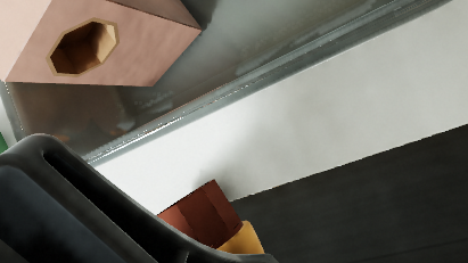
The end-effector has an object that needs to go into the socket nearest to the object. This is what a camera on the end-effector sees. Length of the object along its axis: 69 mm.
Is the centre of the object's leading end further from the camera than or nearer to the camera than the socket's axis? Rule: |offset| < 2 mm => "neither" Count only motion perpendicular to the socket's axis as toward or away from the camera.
neither
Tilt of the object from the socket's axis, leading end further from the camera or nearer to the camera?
Nearer
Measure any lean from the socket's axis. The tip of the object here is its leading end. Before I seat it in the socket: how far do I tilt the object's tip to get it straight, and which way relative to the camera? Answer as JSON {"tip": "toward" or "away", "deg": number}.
{"tip": "away", "deg": 7.8}
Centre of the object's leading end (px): (182, 197)
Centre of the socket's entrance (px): (84, 49)
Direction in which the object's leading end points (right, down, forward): [-0.56, -0.83, 0.02]
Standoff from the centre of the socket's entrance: 82 mm
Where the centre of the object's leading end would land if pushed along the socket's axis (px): (81, 52)
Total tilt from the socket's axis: 7.9 degrees
